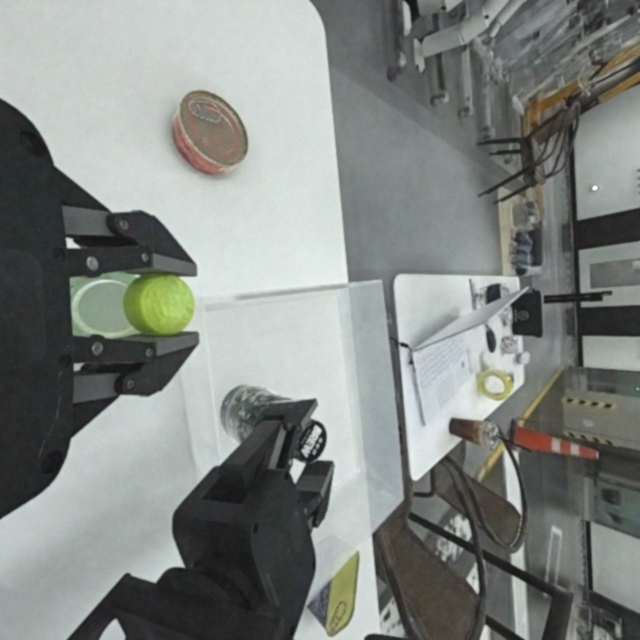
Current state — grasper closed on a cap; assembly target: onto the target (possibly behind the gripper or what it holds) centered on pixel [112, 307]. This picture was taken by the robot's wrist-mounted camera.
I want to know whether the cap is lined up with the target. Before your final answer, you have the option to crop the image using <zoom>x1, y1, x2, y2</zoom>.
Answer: <zoom>60, 220, 240, 400</zoom>
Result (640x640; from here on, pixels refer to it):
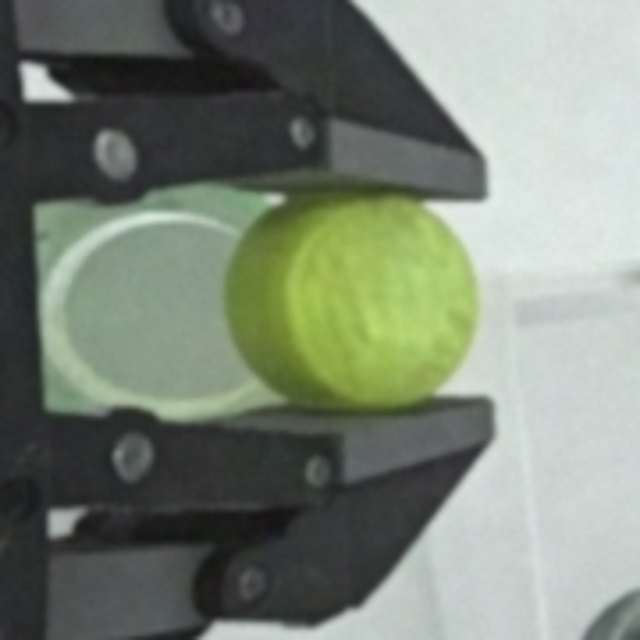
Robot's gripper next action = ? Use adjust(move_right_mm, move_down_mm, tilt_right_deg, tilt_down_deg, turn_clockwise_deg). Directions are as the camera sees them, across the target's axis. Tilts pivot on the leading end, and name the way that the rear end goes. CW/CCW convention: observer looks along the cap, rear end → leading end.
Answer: adjust(-15.5, 1.0, -21, -1, 0)
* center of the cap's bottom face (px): (338, 301)
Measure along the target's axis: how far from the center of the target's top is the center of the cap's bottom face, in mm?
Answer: Hard to tell from nearly end-on: about 8 to 27 mm. A look from the side would settle it.
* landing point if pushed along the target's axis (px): (308, 308)
